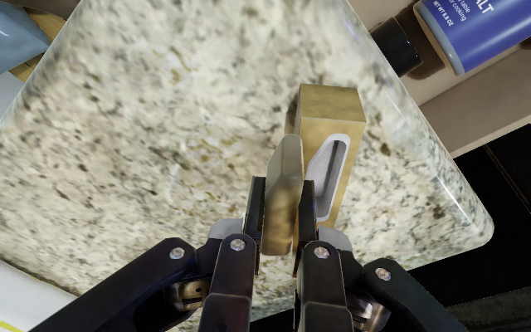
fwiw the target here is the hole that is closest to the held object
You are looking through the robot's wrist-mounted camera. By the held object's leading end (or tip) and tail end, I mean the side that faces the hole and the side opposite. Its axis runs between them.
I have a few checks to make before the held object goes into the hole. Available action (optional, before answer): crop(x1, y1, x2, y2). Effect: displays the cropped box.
crop(170, 40, 400, 270)
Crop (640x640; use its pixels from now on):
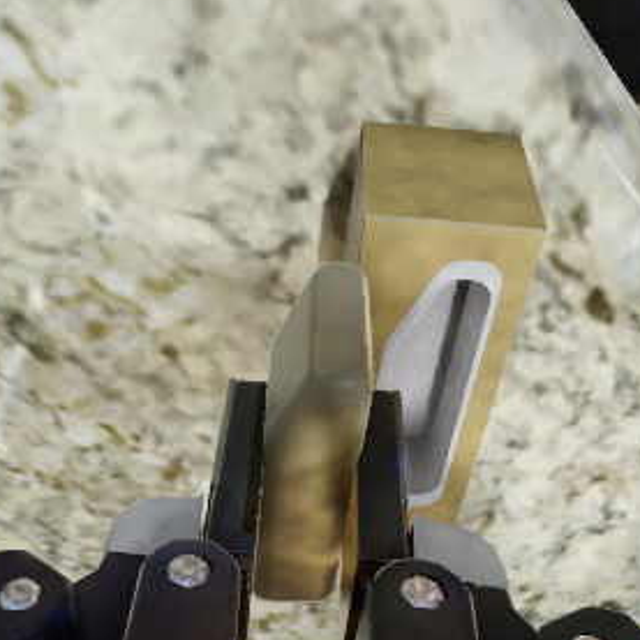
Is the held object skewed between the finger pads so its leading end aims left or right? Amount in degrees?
Left, 1°
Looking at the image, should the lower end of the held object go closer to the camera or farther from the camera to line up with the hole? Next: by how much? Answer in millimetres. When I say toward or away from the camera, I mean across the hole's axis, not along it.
Farther, 14 mm
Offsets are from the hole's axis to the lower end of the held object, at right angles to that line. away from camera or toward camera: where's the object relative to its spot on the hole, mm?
toward camera, 14 mm
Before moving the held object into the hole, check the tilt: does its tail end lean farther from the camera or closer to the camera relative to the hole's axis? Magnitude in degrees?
Farther, 1°
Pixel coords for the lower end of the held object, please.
x=306, y=384
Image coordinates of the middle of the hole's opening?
x=419, y=399
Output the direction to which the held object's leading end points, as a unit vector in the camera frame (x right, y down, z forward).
[0.07, -0.66, 0.74]
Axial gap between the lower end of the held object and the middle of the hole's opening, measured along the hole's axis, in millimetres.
10 mm
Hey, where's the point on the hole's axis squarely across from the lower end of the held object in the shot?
x=423, y=439
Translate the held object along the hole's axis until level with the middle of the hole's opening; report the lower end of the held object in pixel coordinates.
x=308, y=345
